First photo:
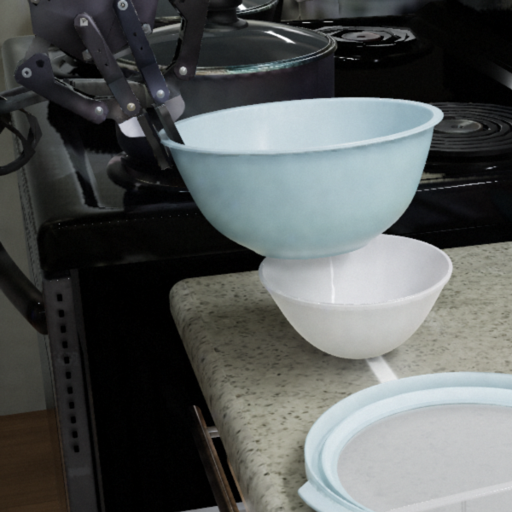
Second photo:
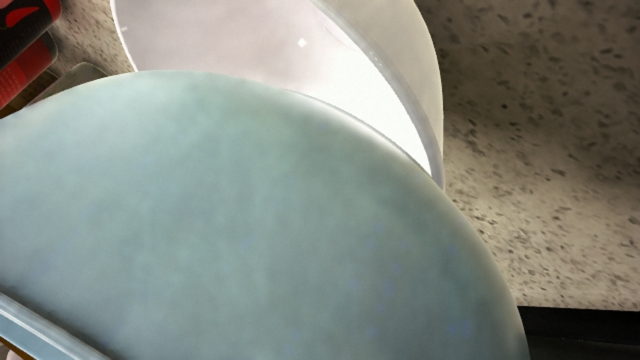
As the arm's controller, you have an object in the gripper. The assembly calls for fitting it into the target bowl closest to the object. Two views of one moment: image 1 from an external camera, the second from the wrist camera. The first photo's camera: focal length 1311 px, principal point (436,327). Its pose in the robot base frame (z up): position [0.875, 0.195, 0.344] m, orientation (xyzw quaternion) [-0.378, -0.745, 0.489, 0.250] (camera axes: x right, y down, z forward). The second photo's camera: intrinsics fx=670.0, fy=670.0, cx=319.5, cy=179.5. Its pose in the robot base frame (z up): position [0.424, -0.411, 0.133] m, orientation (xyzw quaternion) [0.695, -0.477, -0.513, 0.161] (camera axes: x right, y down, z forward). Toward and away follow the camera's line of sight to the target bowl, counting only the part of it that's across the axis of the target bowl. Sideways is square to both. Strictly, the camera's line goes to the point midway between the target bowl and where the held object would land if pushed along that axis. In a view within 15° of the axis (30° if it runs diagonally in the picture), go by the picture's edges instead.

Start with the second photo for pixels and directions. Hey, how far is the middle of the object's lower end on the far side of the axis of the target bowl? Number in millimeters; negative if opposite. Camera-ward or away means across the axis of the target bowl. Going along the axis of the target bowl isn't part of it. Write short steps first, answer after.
The second photo: leading end at (329,182), target bowl at (264,110)
The first photo: leading end at (312,242), target bowl at (355,268)
Let g be the gap along the axis, d the offset away from the second photo's camera, and s the offset to the right in the second photo
s ≈ 29.6 mm
In the second photo it looks 2.9 mm out along the axis: 0.89 g + 0.44 d - 0.03 s = 2.9
In the first photo it looks -28.6 mm across the axis (right is positive): 0.87 d - 0.49 s = -28.6
Solving: g = 12.3 mm, d = -16.2 mm
=> -16.2
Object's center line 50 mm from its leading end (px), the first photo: (305,169)
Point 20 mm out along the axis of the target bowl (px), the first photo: (355,240)
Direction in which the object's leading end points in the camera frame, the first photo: [0.06, 0.94, 0.32]
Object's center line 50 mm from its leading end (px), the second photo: (240,327)
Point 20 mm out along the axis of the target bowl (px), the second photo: (226,153)
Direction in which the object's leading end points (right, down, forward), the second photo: [0.48, -0.77, 0.42]
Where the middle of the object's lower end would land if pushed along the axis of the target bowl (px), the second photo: (352,152)
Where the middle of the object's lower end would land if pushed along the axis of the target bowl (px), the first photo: (313,260)
